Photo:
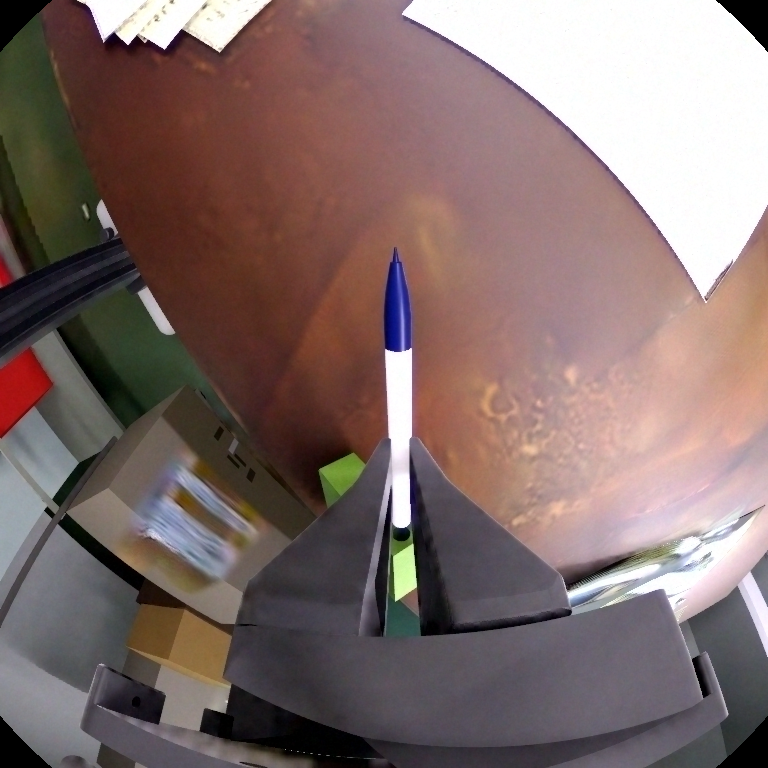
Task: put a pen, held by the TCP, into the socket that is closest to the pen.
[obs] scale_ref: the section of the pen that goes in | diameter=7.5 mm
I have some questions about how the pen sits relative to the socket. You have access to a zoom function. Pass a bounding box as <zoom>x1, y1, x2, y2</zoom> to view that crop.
<zoom>340, 480, 460, 600</zoom>
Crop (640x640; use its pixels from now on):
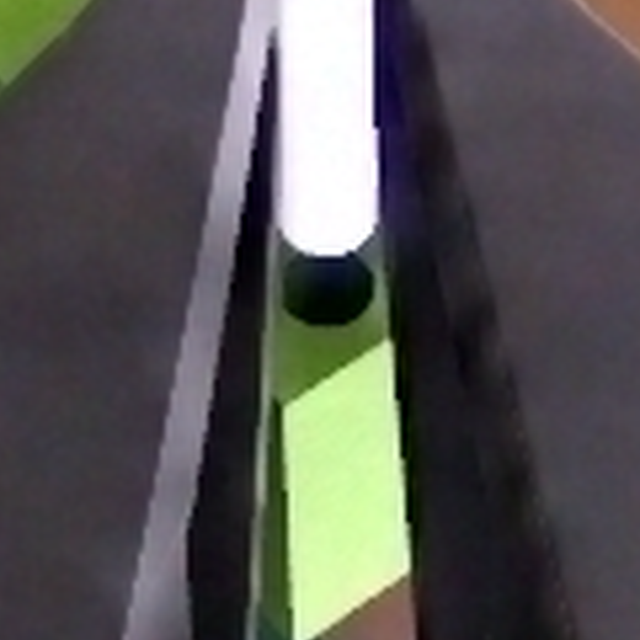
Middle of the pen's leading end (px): (326, 216)
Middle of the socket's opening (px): (326, 287)
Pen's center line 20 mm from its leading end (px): (324, 51)
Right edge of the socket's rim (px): (376, 286)
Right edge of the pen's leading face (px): (374, 215)
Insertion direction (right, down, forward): [0.04, 0.85, 0.53]
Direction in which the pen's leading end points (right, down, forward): [0.04, 0.86, 0.51]
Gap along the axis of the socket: 15.0 mm
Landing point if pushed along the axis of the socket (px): (327, 316)
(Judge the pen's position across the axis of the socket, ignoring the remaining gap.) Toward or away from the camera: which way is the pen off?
Toward the camera
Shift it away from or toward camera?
Away
